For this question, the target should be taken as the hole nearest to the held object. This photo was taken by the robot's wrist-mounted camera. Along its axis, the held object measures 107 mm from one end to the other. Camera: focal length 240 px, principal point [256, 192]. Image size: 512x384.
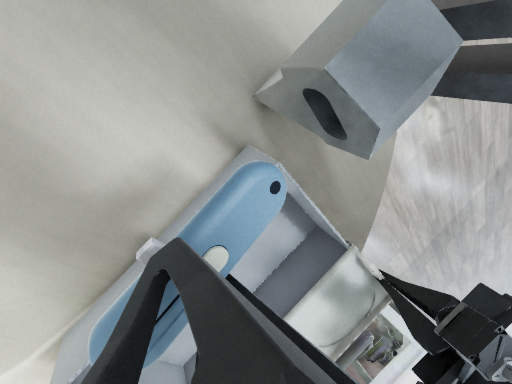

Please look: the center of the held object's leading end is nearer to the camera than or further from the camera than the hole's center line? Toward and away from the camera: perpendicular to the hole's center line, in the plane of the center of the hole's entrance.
Nearer
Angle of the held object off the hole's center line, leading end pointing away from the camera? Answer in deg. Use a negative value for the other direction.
13.2
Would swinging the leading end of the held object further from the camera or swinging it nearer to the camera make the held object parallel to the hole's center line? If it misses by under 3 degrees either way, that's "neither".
Nearer
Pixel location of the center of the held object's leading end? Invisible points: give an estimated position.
[277, 169]
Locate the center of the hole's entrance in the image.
[325, 115]
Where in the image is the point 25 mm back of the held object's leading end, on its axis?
[243, 209]
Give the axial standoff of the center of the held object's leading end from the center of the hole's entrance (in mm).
39.5
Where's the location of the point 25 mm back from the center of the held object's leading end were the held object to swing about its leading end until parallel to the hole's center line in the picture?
[241, 207]
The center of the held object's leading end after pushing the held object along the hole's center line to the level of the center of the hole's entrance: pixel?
[334, 109]
